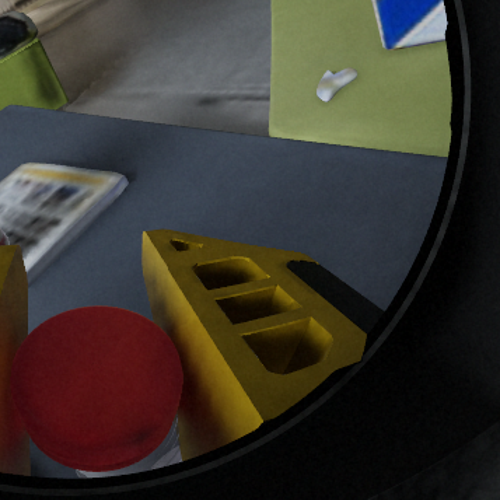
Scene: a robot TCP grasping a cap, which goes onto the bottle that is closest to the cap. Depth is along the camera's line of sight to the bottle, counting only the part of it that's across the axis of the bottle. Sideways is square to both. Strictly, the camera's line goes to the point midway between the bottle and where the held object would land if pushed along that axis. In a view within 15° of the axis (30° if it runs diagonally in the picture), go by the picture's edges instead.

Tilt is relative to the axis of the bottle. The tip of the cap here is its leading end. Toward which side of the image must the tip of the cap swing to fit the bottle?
Right
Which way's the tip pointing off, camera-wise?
Away from the camera.
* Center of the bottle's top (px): (112, 416)
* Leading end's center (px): (98, 403)
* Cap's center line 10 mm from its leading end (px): (96, 383)
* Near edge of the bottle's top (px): (153, 454)
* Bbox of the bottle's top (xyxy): [54, 364, 176, 474]
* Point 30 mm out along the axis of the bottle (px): (43, 346)
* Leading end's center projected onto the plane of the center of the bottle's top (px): (112, 417)
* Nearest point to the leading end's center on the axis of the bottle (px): (99, 403)
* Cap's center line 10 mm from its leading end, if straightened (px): (76, 381)
